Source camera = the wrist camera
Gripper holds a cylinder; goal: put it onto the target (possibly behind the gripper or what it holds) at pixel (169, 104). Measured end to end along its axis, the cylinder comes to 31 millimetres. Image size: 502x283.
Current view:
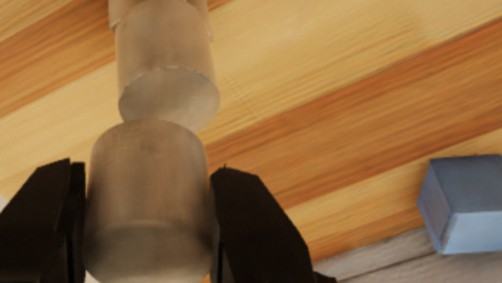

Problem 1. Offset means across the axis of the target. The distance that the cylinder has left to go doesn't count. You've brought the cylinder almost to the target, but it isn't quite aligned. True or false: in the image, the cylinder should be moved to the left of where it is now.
False
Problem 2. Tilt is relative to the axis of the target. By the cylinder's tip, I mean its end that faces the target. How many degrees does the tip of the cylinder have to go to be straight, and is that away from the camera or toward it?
2°, toward the camera
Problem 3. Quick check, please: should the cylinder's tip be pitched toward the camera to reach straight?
Yes
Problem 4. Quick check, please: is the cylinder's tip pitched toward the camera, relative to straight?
No
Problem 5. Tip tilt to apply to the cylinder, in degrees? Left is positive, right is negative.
+4°
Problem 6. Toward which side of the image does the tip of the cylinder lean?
Right
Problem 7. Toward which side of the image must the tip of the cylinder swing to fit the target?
Left
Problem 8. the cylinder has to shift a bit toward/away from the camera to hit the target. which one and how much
away, 7.7 mm
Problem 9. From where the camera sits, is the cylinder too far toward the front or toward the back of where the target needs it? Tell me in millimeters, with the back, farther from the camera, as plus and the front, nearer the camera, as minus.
-7.7 mm
